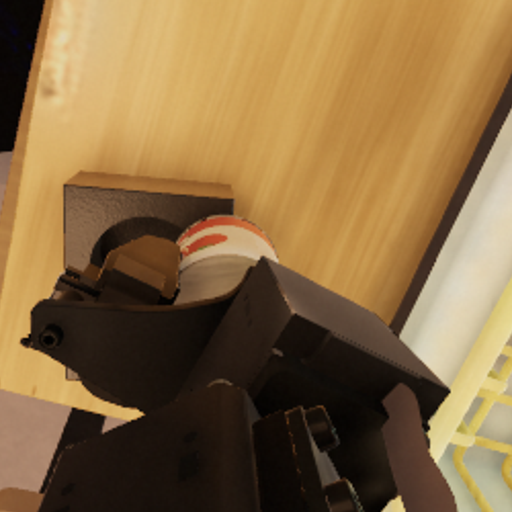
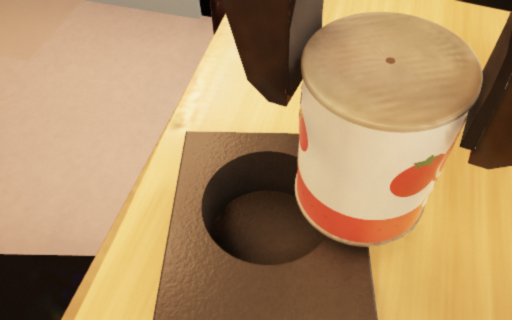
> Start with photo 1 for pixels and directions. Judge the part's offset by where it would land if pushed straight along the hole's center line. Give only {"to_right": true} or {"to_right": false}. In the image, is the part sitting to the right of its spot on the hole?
{"to_right": true}
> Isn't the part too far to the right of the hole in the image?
Yes
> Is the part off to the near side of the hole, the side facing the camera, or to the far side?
near
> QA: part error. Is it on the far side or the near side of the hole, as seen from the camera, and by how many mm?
Near side, 5.3 mm
